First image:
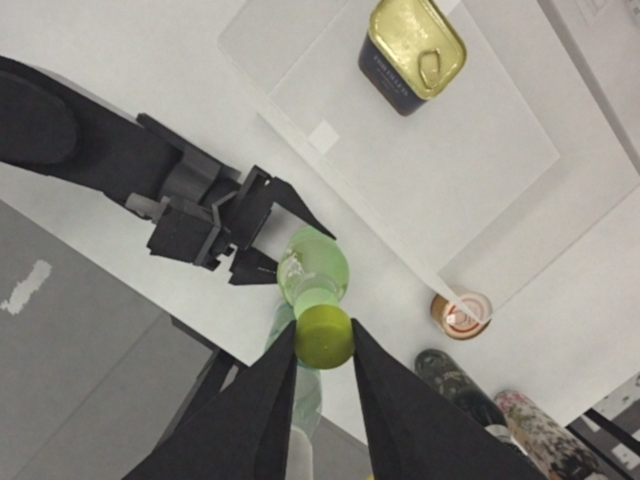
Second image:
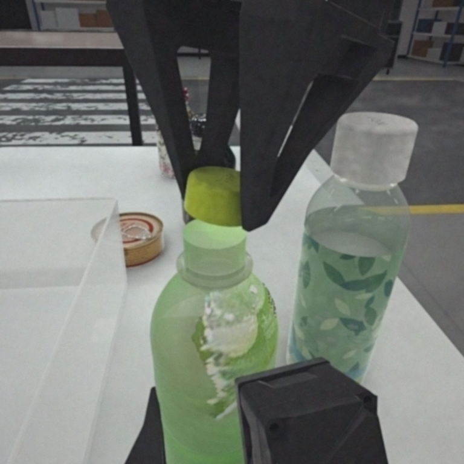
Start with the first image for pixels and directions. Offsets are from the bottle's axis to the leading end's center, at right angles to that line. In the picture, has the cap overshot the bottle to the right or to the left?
It has overshot to the right.

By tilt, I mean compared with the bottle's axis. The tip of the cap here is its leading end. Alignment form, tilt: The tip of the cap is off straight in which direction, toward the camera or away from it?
The tip is off straight by 7.8° toward the camera.

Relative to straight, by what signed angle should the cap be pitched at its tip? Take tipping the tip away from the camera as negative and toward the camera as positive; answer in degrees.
-7.8°

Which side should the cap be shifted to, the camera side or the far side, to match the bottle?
The camera side, 7.9 mm.

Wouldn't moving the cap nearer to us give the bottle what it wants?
Yes

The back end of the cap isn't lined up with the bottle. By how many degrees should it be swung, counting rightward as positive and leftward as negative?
+5.7°
